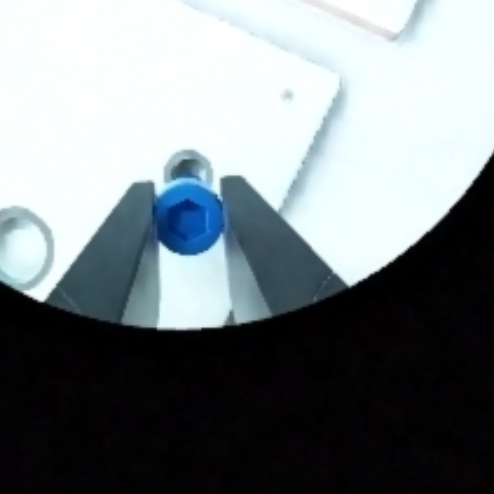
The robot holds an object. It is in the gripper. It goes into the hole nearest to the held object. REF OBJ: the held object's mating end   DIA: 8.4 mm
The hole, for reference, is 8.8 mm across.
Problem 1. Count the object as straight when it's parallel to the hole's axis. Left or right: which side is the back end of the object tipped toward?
Right

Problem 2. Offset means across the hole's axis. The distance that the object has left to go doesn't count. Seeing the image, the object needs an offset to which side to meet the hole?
The left

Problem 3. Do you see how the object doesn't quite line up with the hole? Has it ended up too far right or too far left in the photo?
It's ended up too far right.

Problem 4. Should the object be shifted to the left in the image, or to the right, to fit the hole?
It should be shifted to the left.

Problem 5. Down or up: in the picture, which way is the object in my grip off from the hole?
down

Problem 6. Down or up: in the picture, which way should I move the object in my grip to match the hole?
up

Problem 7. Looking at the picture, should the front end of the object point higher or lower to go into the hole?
lower

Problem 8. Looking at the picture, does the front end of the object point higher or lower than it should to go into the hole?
higher

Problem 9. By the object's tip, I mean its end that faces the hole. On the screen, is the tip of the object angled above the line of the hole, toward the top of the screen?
Yes
